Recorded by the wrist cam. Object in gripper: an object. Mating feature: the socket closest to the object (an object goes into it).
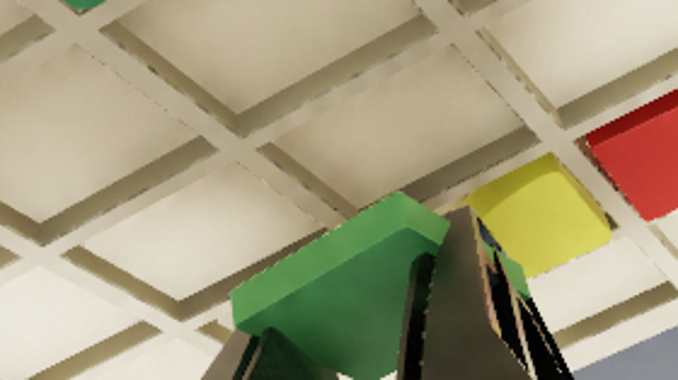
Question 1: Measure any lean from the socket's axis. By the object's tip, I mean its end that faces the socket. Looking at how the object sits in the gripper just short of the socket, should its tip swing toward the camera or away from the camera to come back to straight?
Its tip should swing 2° toward the camera.
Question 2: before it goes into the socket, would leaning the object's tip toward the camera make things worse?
no
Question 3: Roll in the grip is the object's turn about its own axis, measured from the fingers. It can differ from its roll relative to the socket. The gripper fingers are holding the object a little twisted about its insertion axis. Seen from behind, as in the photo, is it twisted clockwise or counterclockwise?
Counterclockwise
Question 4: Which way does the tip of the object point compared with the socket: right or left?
Right
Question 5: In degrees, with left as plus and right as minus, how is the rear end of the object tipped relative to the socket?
+3°
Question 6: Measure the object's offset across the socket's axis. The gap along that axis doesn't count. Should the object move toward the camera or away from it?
toward
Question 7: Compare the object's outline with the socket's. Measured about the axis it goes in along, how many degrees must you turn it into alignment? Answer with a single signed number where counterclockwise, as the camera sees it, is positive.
-9 degrees
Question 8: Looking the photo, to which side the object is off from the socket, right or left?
Left
